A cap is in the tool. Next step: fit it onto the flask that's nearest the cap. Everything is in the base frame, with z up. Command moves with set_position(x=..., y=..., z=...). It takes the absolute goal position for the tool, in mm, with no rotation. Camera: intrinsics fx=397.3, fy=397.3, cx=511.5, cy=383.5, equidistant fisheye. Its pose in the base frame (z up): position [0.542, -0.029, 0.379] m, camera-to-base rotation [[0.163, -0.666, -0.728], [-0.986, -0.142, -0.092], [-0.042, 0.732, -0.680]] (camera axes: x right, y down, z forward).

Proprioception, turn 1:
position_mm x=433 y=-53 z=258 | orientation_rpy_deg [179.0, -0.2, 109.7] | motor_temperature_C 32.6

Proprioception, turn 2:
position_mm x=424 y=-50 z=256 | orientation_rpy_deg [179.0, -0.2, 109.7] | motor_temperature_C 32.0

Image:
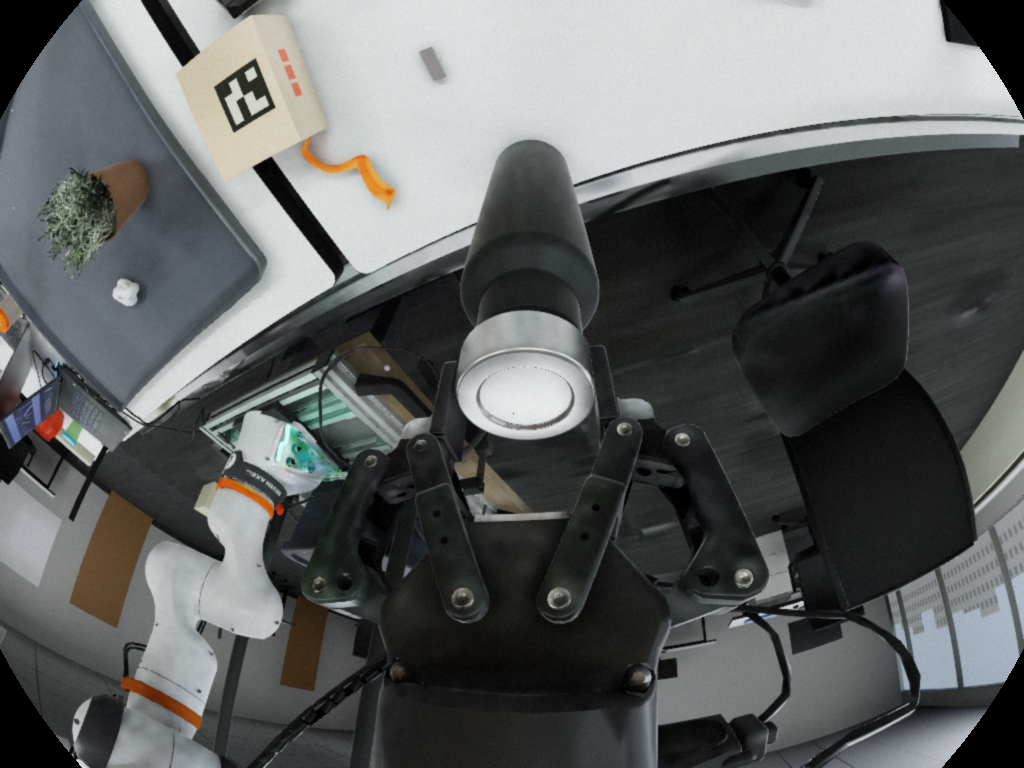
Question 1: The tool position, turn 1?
x=433 y=-53 z=258

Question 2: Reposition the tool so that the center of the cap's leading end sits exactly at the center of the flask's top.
set_position(x=427, y=-51, z=251)

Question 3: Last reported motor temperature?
32.0 C
